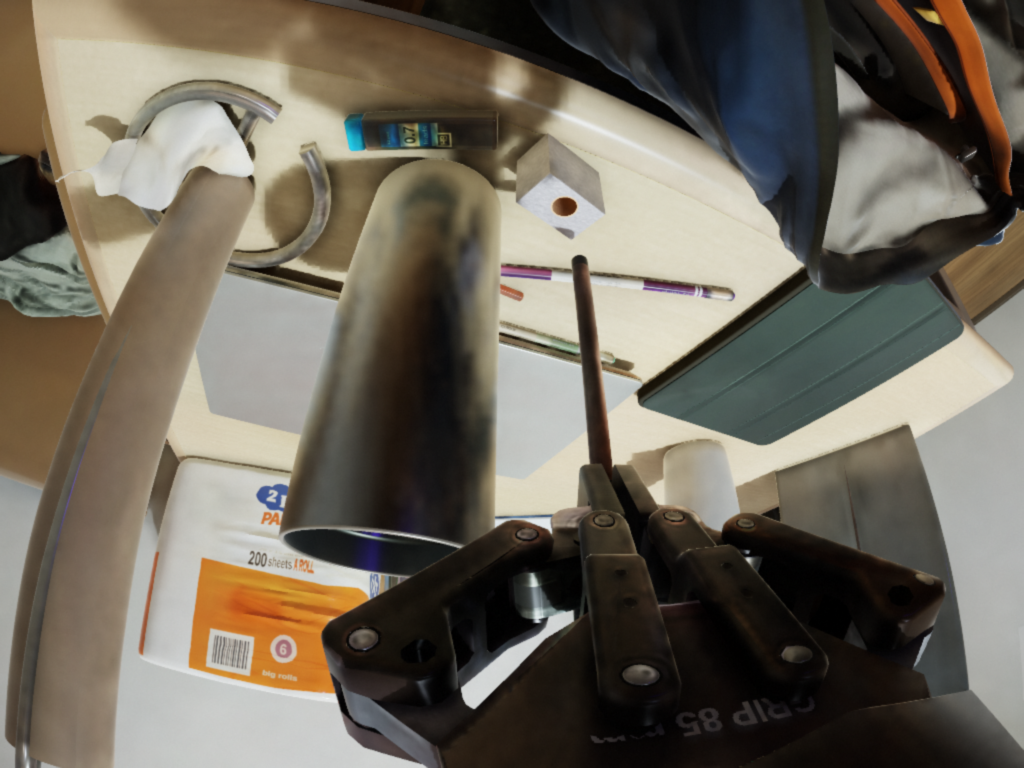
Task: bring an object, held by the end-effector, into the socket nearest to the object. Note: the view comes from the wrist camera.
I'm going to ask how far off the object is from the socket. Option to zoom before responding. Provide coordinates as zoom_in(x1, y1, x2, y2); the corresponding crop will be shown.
zoom_in(500, 140, 680, 320)
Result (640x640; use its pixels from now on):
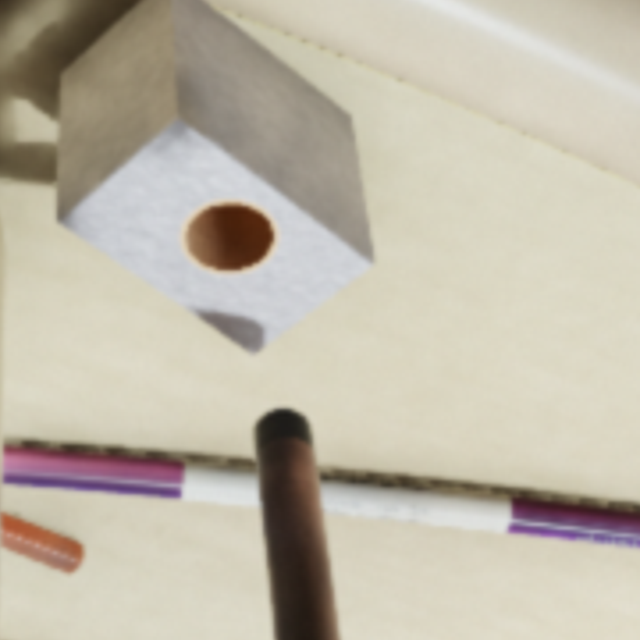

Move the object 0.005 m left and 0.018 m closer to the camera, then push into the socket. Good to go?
Not yet. Swing the object's back end 4° farther from the camera, pivoting on its leading end. Then make that move, and guide it straight in.
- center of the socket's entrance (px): [229, 237]
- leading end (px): [281, 426]
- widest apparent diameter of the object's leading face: 59 px
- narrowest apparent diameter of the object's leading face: 44 px
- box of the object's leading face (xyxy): [252, 404, 311, 448]
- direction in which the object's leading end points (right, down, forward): [0.01, -0.81, 0.59]
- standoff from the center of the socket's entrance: 0.018 m
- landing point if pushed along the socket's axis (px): [273, 336]
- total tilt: 5°
